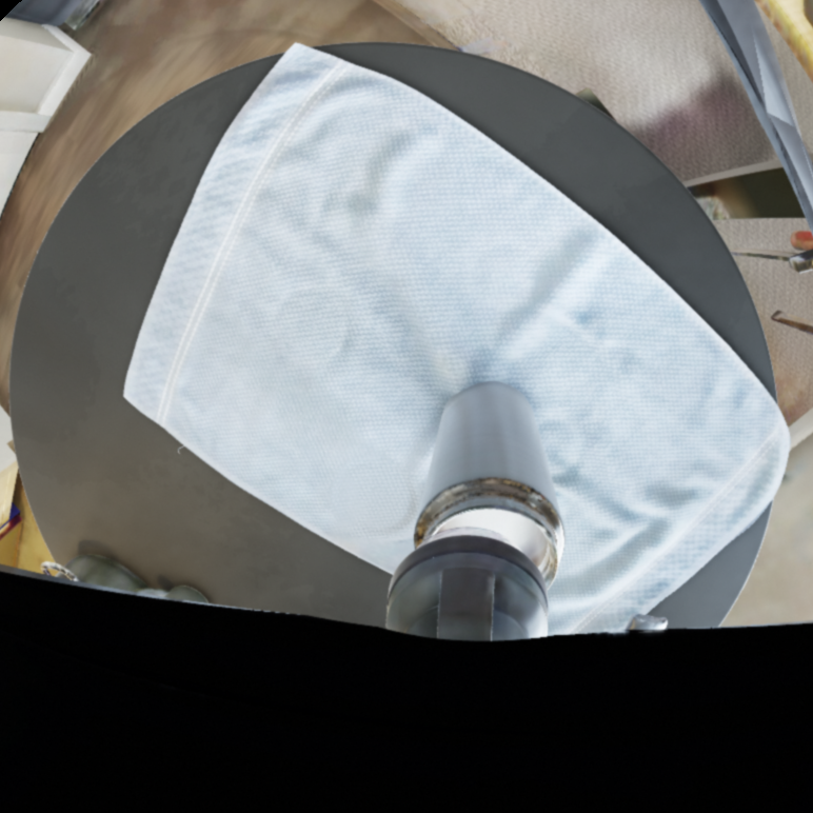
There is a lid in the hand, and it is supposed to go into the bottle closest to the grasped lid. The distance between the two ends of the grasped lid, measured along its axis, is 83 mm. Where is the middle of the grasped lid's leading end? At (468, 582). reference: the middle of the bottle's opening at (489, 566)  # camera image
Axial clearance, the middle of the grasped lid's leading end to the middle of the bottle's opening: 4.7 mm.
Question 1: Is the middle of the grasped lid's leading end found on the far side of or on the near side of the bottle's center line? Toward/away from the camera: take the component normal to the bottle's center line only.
far side
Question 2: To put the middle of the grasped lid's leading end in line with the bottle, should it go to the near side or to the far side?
near side
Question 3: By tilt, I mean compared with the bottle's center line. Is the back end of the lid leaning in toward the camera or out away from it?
toward
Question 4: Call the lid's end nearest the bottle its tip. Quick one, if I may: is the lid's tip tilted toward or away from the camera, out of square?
Away
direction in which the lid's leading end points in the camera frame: [0.02, -0.43, 0.90]
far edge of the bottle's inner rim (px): (488, 614)
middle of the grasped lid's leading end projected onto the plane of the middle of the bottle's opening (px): (469, 576)
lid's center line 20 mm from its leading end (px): (467, 605)
